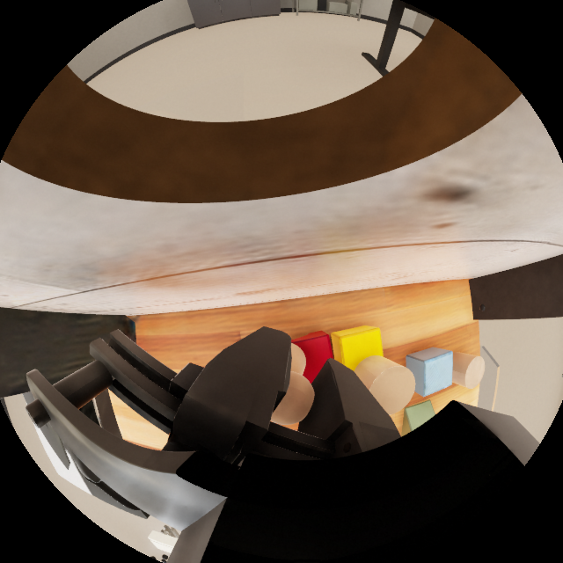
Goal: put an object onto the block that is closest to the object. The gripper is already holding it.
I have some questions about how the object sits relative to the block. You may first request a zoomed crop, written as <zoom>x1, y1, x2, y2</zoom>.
<zoom>200, 290, 390, 480</zoom>
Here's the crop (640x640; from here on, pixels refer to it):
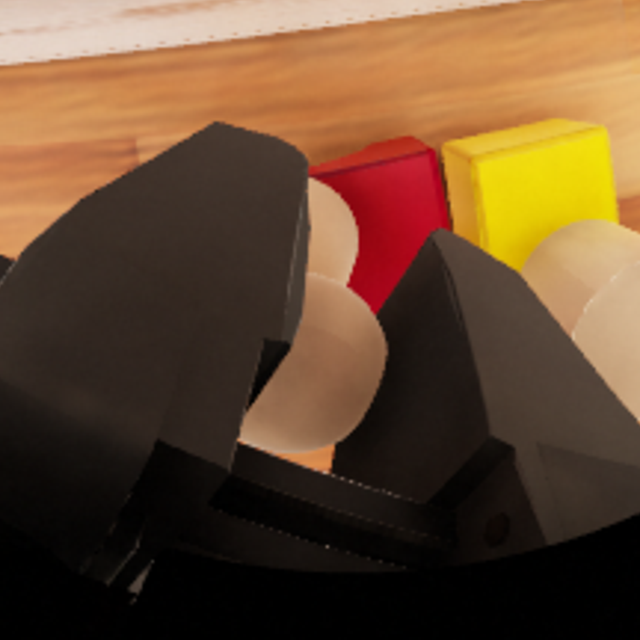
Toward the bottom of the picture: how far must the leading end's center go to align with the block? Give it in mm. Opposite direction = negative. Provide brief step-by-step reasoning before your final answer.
Leading end at x=287, y=241, block at x=289, y=260
Gap along the axis ≈ 5.4 mm
Pushed straight on, it lands at x=288, y=234
Its miss has a component of 25.1 px toward the top of the picture
Scale that way ≈ 5.23 px/mm
Offset = 25.1 / 5.23 = 4.8 mm
Answer: 4.8
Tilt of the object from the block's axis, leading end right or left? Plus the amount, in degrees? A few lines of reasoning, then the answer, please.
Leading end at x=287, y=241
50 mm back along its center line: x=291, y=361
If it were straight, that would be at x=276, y=349
The difference has a component of 14.4 px right
At about 9.52 px/mm, that's 14.4 / 9.52 = 1.5 mm
Its rear end leans asin(1.5 / 50) = 2° that way, so its leading end points left
Answer: 2° left
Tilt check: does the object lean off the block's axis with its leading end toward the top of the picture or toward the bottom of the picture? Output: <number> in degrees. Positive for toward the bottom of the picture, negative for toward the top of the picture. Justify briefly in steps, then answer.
Leading end at x=287, y=241
50 mm back along its center line: x=291, y=361
If it were straight, that would be at x=276, y=349
The difference has a component of 11.2 px toward the bottom of the picture
At about 8.34 px/mm, that's 11.2 / 8.34 = 1.3 mm
Its rear end leans asin(1.3 / 50) = 1° that way, so its leading end points toward the top of the picture
Answer: -1
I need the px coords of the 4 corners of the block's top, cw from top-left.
x=112, y=208, x=436, y=146, x=464, y=298, x=148, y=356
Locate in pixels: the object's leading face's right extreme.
x=357, y=240
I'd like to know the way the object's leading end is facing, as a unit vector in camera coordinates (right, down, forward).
[0.01, 0.12, 0.99]
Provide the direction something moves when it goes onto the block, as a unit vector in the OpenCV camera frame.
[0.04, 0.14, 0.99]
